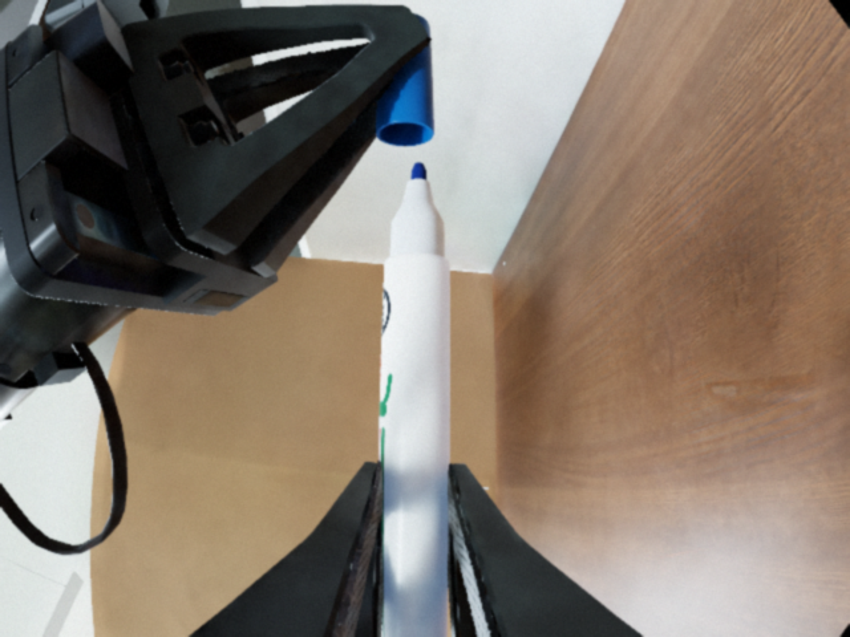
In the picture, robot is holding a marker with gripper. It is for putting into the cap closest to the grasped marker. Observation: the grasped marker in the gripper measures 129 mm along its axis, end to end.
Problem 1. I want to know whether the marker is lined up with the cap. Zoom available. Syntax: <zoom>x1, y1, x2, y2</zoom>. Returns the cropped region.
<zoom>300, 60, 510, 270</zoom>
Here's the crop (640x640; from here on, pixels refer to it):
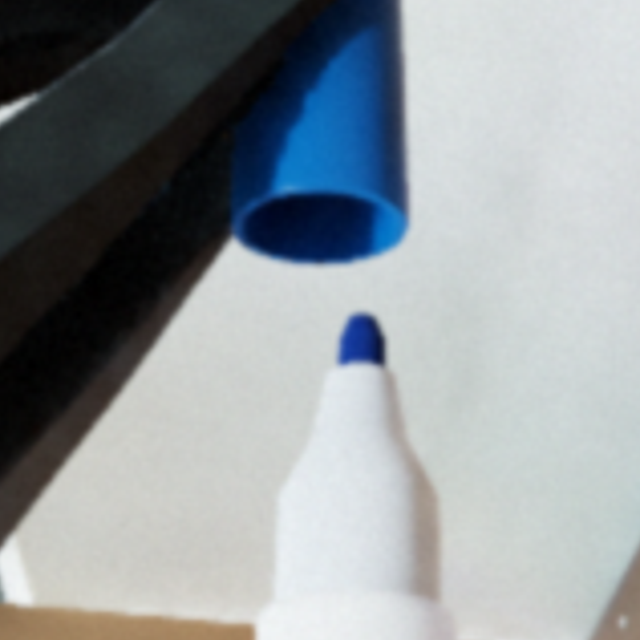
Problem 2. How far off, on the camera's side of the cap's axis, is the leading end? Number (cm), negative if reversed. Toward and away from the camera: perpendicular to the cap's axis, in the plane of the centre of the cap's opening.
-0.03
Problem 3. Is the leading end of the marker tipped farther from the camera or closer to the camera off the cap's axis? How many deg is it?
8° farther
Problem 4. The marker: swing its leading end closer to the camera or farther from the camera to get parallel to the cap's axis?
Closer
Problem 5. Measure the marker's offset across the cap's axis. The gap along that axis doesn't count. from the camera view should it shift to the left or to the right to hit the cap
to the left
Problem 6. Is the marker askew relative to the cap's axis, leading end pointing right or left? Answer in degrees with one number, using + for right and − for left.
+1
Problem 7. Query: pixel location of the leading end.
(362, 313)
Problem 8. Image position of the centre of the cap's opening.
(319, 228)
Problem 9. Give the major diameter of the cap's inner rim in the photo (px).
156
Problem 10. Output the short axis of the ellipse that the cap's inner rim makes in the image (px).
69
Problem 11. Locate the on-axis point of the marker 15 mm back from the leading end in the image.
(359, 472)
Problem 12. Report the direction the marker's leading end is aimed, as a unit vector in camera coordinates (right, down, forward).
[0.01, -0.98, 0.18]
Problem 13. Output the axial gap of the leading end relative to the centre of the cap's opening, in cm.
0.81
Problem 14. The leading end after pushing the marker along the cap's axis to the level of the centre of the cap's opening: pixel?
(362, 229)
